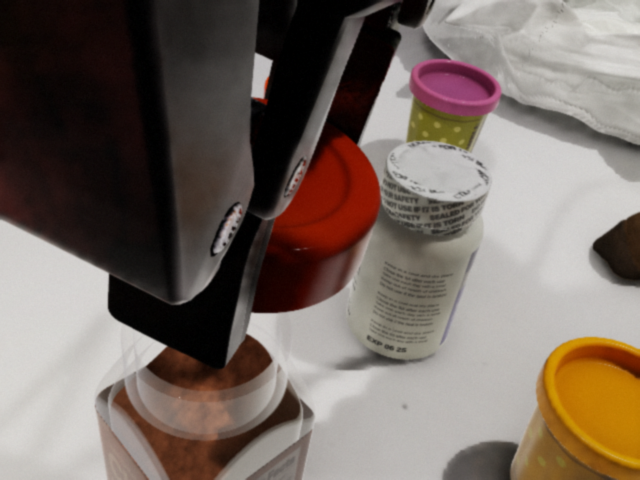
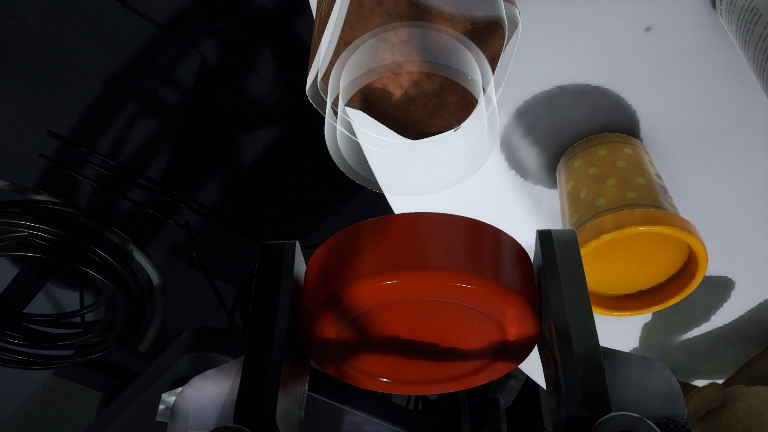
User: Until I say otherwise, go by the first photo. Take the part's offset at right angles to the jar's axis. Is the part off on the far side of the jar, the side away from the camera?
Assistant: No

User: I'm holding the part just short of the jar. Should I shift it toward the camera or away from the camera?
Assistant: I should shift it away from the camera.

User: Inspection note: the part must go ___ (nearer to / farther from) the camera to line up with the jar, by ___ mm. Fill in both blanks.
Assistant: Farther from, 3.3 mm

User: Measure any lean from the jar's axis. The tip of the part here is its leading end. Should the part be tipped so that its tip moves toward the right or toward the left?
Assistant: Its tip should move toward the right.

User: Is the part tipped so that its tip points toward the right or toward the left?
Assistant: Its tip points toward the left.

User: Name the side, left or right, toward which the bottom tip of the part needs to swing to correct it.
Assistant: right

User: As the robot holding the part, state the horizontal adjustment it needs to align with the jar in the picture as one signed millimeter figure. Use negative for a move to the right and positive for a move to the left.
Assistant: +7.3 mm

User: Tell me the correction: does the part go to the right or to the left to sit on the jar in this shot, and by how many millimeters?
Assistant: To the left, 7.3 millimeters

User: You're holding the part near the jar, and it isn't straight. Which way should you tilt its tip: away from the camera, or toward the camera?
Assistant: toward
